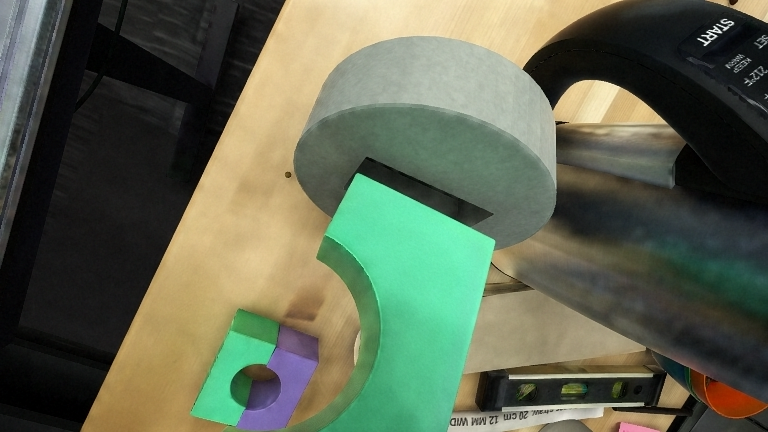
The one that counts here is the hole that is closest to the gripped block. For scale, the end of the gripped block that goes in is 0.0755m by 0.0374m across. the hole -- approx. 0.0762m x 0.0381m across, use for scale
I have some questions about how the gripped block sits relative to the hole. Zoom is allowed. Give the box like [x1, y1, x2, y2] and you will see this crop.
[180, 32, 580, 432]
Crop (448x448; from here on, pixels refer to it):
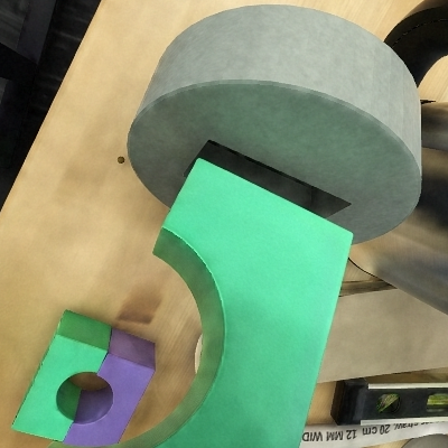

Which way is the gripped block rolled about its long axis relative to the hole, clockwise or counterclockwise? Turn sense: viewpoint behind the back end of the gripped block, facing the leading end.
Counterclockwise

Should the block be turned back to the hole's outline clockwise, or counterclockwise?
clockwise

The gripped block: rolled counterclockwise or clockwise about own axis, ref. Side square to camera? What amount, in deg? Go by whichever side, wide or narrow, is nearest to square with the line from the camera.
Clockwise, 10°

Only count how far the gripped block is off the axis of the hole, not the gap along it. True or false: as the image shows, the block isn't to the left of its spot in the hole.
True

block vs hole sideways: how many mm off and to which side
1 mm, right

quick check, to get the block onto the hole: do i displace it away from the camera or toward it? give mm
away from the camera, 4 mm

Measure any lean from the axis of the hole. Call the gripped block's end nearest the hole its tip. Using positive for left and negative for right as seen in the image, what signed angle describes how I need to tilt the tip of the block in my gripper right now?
9°

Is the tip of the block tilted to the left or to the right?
The tip is tilted to the right.

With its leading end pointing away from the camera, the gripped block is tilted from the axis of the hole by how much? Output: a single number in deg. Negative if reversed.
1
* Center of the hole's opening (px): (264,189)
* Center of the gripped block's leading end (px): (262,211)
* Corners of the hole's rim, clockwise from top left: (208,138), (352,203), (307,228), (181,175)
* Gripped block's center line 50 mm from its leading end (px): (223,310)
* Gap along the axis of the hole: 14 mm
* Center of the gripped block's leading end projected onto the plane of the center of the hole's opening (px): (268,185)
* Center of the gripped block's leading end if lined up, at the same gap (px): (259,214)
